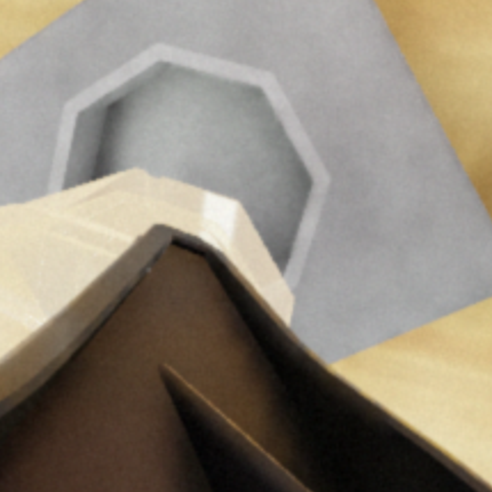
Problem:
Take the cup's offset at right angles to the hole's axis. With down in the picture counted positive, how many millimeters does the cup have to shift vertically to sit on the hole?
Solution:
-19.9 mm
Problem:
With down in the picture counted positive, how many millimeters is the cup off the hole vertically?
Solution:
19.9 mm
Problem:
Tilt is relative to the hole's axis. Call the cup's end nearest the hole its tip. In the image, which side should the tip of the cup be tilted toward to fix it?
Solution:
Left
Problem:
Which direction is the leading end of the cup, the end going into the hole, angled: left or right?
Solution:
right
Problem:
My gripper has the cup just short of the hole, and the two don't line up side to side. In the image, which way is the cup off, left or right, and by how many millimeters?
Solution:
Right, 3.4 mm
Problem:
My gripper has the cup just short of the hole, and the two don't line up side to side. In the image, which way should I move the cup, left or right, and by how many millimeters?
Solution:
Left, 3.4 mm
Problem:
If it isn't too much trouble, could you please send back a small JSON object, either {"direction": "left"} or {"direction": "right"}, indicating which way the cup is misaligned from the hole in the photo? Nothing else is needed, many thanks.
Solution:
{"direction": "right"}
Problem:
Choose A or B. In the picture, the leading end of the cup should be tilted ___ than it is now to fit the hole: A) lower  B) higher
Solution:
A
